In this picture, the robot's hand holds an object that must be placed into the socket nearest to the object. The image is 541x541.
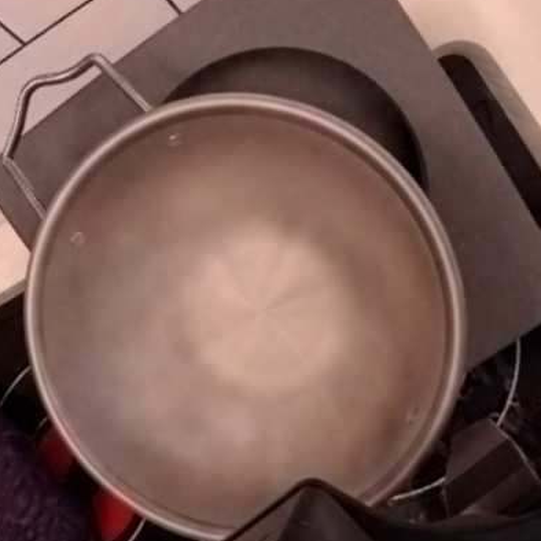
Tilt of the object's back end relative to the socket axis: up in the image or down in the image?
Up
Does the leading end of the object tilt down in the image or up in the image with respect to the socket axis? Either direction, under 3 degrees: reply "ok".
Down
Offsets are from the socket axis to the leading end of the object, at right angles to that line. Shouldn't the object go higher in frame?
Yes
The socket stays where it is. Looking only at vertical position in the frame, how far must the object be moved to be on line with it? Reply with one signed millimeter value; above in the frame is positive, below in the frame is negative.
+26.4 mm
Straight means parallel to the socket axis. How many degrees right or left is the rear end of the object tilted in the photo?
11° left.
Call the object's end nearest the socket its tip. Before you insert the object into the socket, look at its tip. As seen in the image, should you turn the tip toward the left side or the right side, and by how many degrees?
The left side, 11 degrees
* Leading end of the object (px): (261, 311)
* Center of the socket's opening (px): (278, 199)
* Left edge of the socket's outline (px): (130, 199)
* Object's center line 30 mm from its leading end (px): (225, 331)
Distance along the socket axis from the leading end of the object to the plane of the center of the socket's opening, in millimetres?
Hard to tell from nearly end-on: probably 0 to 19 mm. A side view would help.
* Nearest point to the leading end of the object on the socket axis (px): (277, 206)
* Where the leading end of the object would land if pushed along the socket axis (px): (263, 298)
